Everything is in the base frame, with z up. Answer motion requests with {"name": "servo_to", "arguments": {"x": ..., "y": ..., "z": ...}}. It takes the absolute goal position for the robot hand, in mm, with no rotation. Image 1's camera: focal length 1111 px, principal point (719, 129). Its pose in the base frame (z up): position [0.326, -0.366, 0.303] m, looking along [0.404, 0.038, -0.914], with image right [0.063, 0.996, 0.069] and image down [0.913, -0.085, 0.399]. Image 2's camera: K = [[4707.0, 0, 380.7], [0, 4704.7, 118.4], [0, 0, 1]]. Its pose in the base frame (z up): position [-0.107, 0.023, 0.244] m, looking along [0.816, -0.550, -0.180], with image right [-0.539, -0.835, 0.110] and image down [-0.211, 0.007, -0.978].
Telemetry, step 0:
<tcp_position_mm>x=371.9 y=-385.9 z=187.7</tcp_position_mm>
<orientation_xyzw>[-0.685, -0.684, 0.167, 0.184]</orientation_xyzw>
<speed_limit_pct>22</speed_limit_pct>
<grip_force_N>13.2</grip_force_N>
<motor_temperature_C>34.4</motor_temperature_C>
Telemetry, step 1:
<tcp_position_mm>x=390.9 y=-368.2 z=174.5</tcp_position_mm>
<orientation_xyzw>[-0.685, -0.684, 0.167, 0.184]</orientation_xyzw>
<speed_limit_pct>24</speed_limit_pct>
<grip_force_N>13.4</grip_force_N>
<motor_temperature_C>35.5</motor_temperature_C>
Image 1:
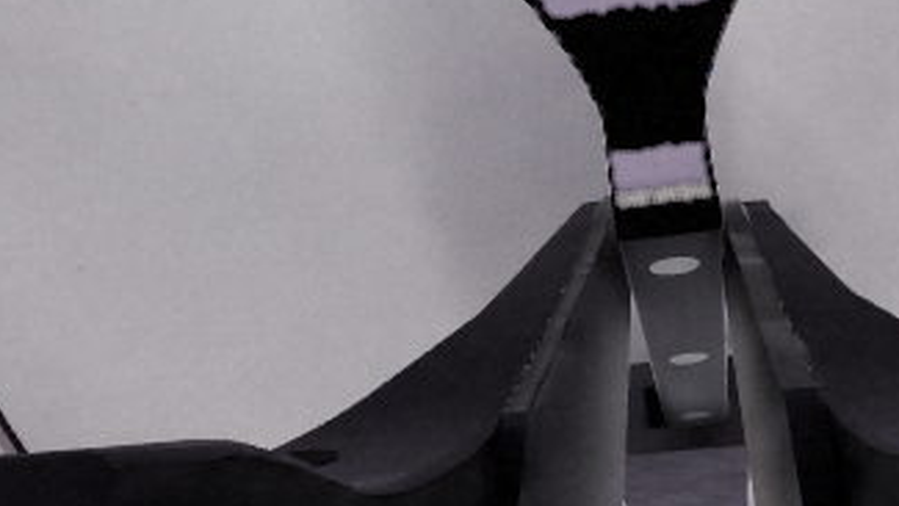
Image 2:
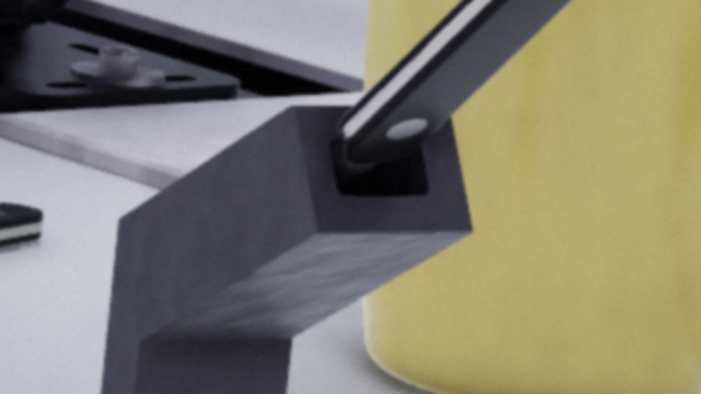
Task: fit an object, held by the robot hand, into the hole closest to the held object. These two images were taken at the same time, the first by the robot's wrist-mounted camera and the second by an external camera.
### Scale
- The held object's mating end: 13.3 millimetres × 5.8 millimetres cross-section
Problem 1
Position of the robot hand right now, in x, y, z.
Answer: x=390.9 y=-368.2 z=174.5
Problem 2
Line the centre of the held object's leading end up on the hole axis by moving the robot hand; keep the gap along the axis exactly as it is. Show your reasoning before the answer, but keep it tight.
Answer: Now at x=390.9 y=-368.2 z=174.5
Move by x=-1.3 y=-3.0 z=-2.1
x: 390.9 - 1.3 = 389.6
y: -368.2 - 3.0 = -371.2
z: 174.5 - 2.1 = 172.4
=> {"name": "servo_to", "arguments": {"x": 389.6, "y": -371.2, "z": 172.4}}
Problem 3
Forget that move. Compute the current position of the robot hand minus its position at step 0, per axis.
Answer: x=19.0 y=17.7 z=-13.2
